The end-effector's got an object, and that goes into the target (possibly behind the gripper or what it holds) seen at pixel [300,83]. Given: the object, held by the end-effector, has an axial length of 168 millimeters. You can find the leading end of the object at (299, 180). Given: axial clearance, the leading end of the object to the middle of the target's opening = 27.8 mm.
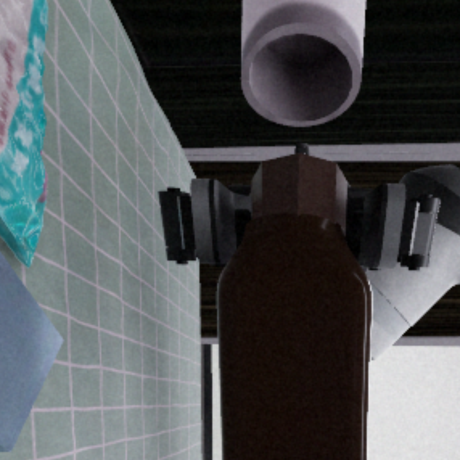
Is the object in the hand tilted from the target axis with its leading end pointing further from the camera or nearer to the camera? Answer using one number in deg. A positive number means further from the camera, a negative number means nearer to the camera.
-3
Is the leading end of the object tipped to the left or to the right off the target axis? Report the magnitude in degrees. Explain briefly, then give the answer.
Leading end at (299, 180)
50 mm back along its center line: (297, 342)
If it were straight, that would be at (296, 341)
The difference has a component of 1.4 px to the right
At about 2.91 px/mm, that's 1.4 / 2.91 = 0.5 mm
Its rear end leans asin(0.5 / 50) = 1° that way, so its leading end points to the left
=> Left, 1°
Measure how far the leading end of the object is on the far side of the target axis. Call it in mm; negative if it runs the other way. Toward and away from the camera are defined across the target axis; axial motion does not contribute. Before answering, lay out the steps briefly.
Leading end at (299, 180), target at (300, 83)
Gap along the axis ≈ 27.8 mm
Pushed straight in, it lands at (301, 82)
Its miss has a component of 0.7 px nearer to the camera
Scale that way ≈ 2.68 px/mm
Offset = 0.7 / 2.68 = 0.3 mm
=> -0.3
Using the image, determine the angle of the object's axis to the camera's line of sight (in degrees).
65°
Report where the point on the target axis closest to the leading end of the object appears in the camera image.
(298, 181)
